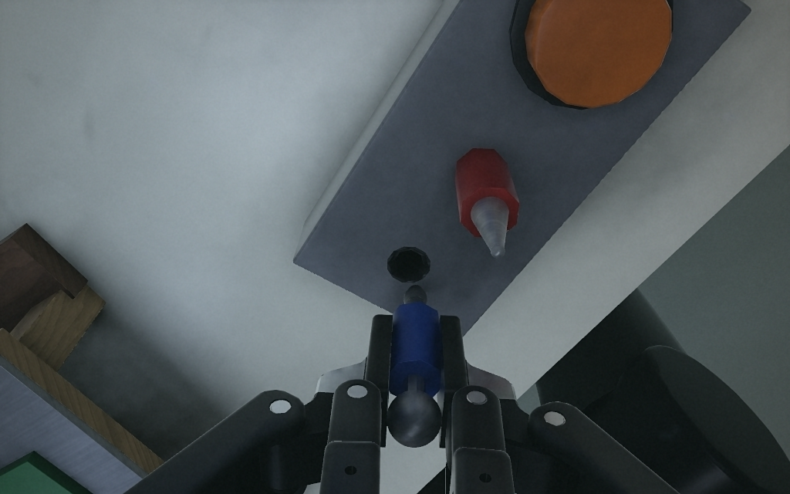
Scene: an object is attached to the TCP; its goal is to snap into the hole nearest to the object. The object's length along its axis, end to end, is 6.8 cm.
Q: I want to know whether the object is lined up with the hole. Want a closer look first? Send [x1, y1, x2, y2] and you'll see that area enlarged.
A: [350, 200, 490, 340]
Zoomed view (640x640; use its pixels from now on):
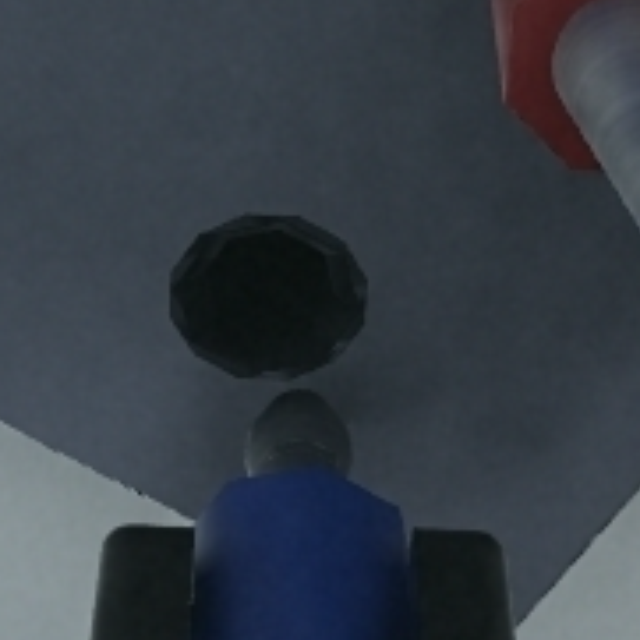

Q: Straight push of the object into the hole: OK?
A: Not yet. Move the object 2.5 mm left and 8.5 mm towards the camera. Then slide it straight in.
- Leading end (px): (299, 414)
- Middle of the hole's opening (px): (268, 298)
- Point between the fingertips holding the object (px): (297, 639)
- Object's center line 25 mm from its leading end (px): (297, 621)
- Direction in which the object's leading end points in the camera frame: [0.03, -0.52, 0.86]
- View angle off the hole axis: 33.1°
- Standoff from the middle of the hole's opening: 3.2 mm
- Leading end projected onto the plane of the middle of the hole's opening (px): (299, 390)
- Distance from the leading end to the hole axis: 8.8 mm
